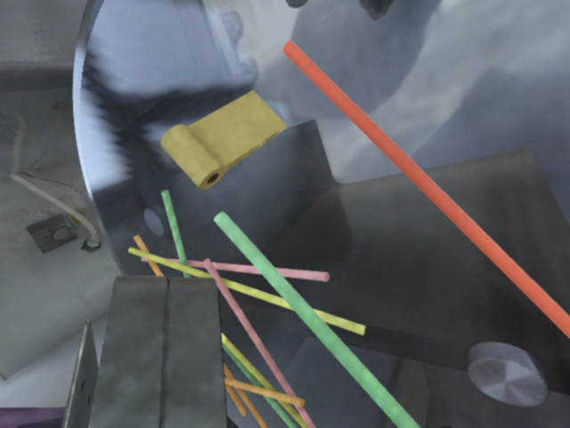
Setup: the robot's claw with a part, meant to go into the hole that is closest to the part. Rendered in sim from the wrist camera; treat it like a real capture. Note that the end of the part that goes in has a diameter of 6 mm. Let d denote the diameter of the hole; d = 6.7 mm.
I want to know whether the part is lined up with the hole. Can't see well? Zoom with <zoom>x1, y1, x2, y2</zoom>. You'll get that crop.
<zoom>160, 150, 270, 260</zoom>
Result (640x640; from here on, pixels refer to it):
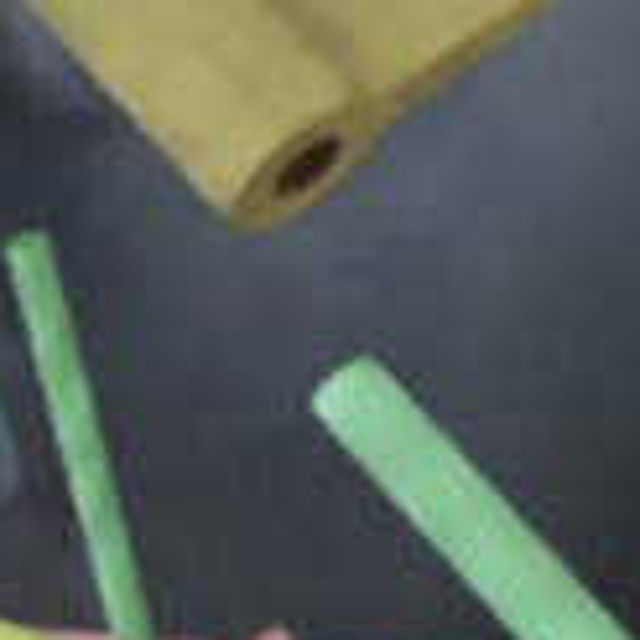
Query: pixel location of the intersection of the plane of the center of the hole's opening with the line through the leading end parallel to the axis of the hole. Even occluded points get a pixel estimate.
(210, 238)
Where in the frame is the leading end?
(343, 384)
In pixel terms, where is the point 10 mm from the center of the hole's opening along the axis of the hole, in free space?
(390, 256)
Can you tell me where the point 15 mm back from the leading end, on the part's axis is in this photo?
(469, 522)
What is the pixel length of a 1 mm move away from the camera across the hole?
4.4
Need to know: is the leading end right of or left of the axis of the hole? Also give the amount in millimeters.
9 mm left
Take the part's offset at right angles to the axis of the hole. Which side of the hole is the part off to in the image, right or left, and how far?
Left, 9 mm
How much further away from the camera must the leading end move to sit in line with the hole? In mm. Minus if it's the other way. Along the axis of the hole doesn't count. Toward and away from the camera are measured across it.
+2
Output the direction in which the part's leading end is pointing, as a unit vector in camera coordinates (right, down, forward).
[-0.68, -0.70, 0.21]
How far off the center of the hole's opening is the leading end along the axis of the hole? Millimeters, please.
16 mm
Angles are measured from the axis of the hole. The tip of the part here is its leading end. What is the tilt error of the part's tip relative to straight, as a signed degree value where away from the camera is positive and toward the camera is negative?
+8°
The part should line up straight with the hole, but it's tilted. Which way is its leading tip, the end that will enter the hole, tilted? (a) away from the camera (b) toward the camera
a
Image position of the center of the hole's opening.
(308, 166)
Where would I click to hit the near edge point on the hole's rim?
(299, 154)
